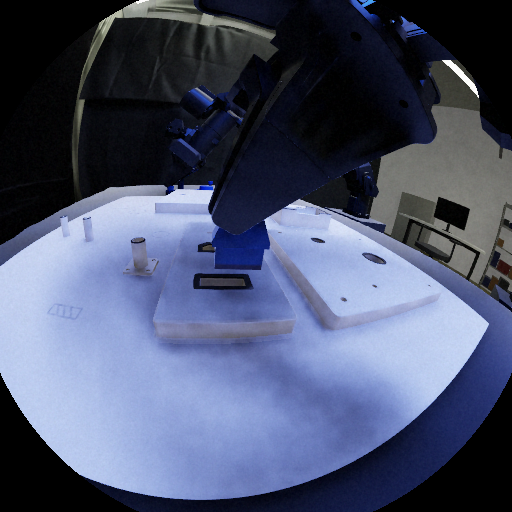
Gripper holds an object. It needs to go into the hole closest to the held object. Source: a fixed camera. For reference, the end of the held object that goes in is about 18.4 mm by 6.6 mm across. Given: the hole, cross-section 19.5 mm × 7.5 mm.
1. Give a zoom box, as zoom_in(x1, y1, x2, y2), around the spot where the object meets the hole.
zoom_in(160, 190, 290, 320)
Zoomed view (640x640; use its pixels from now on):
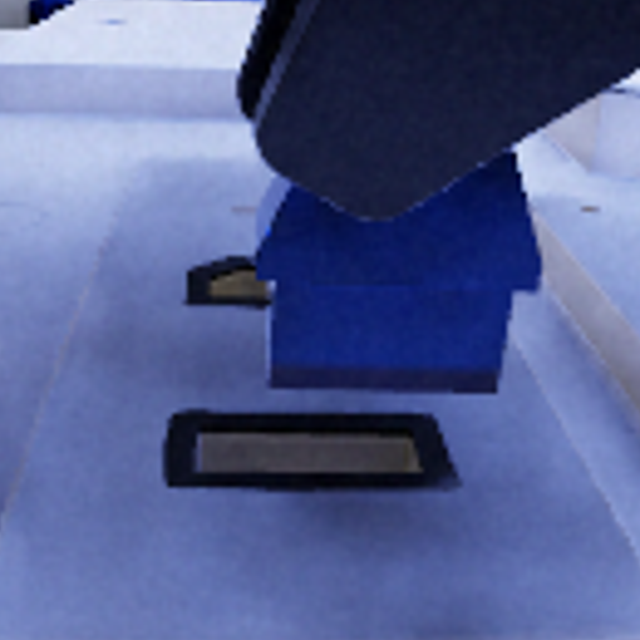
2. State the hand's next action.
Shift the object 0.6 cm left and 0.1 cm farther from the camera. Then slide it straight in.
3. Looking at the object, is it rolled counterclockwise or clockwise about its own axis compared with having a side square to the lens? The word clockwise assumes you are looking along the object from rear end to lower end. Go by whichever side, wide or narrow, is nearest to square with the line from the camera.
counterclockwise
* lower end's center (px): (379, 372)
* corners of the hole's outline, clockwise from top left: (196, 424), (411, 427), (425, 473), (192, 471)
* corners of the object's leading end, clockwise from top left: (265, 350), (479, 357), (498, 394), (267, 388)
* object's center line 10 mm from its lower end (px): (392, 257)
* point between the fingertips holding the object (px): (311, 173)
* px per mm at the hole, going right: 11.6
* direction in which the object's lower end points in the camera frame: [-0.14, 0.91, 0.40]
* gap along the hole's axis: 0.8 cm
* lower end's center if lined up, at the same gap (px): (312, 363)
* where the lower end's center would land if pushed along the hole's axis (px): (371, 457)
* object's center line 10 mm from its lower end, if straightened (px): (391, 257)
